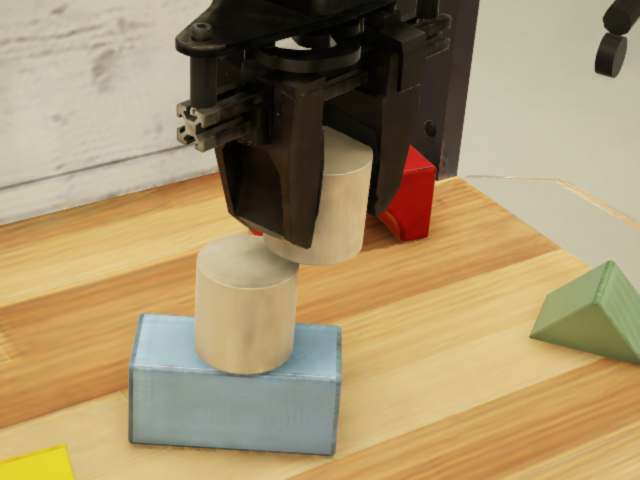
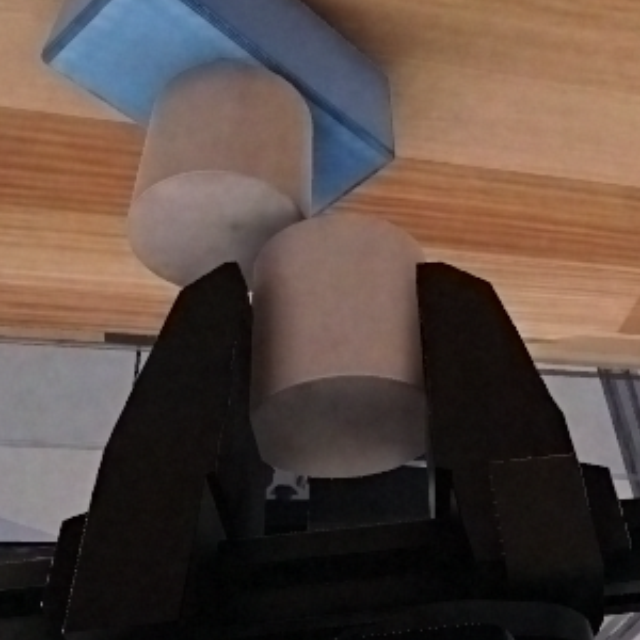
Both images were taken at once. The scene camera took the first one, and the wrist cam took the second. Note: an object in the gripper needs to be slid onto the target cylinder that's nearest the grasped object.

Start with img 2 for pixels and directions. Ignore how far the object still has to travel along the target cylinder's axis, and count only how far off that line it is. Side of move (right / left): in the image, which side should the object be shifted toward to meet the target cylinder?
Left
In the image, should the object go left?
Yes
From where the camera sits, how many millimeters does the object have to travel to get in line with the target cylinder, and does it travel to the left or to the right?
20 mm, to the left
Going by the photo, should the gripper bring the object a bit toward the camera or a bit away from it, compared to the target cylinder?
A bit toward the camera, 4 mm.
